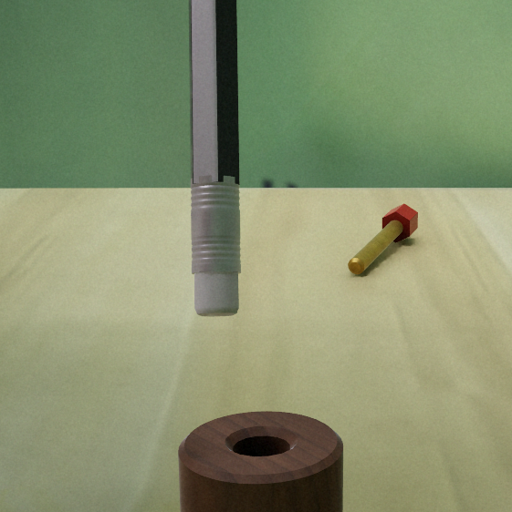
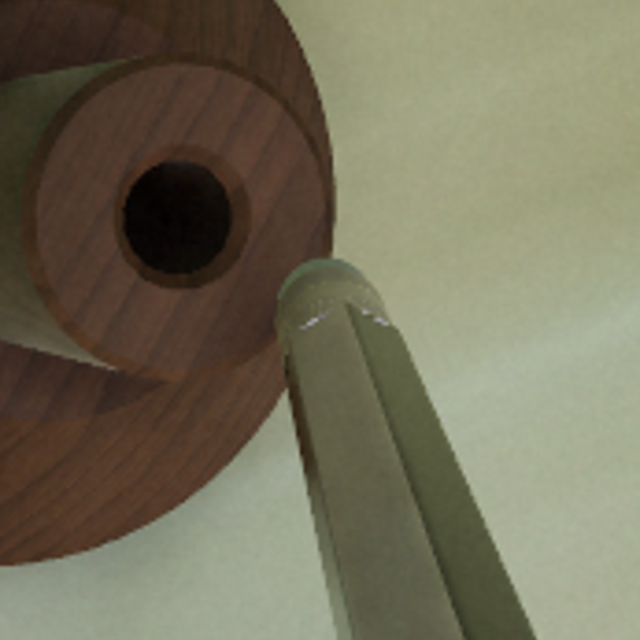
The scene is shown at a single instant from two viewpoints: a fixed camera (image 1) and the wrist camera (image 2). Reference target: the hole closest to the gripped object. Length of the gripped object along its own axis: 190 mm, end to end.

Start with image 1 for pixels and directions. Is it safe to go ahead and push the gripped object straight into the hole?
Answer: Not yet. Tilt the gripped object's rear end 20° closer to the camera, pivoting on its leading end. Move the gripped object 6.5 mm right and 0.6 mm farther from the camera. Then slide it straight in.
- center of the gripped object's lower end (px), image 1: x=217, y=315
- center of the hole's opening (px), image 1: x=261, y=440
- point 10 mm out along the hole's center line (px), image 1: x=260, y=382
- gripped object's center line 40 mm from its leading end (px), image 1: x=213, y=58
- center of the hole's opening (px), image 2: x=182, y=217
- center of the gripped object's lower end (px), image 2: x=324, y=301
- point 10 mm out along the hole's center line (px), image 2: x=226, y=219
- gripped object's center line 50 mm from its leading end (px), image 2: x=387, y=500
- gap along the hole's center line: 21.2 mm
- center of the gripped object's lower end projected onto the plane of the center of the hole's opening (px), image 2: x=221, y=288
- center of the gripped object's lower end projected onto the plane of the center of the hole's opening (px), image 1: x=219, y=444
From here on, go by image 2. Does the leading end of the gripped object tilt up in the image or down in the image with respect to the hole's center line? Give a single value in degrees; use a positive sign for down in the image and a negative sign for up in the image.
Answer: -10
